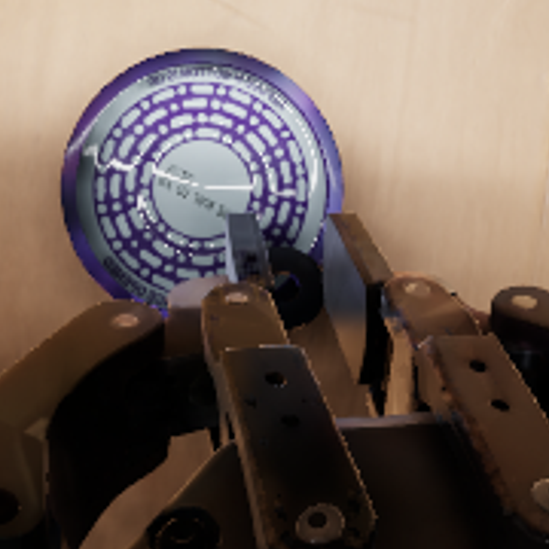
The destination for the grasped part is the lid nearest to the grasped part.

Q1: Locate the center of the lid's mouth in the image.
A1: (203, 188)
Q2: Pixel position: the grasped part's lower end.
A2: (283, 289)
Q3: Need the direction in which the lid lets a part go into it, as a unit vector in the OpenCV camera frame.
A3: [-0.02, -0.12, 0.99]
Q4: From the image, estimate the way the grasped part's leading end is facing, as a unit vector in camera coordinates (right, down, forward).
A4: [0.00, 0.31, 0.95]
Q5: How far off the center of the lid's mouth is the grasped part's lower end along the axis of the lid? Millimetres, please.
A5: Unclear when looking along the axis: roughly 0 to 16 mm. A look from the side would settle it.
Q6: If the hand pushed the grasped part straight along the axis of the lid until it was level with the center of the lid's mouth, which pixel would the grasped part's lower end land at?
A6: (280, 286)
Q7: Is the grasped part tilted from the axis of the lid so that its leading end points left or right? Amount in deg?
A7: Can't tell exactly from this view: somewhere between 53 degrees left and 26 degrees right. A closer look or another angle would help.
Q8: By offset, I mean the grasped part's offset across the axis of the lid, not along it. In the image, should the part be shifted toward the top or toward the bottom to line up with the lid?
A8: Toward the top
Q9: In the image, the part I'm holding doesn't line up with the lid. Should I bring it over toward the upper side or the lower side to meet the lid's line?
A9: upper
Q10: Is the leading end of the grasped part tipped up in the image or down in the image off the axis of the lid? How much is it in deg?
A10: Can't tell exactly from this view: somewhere between 15 degrees down and 94 degrees down. A closer look or another angle would help.
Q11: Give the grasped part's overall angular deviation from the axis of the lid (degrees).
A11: 25
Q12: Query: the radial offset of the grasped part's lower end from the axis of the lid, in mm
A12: 29.4
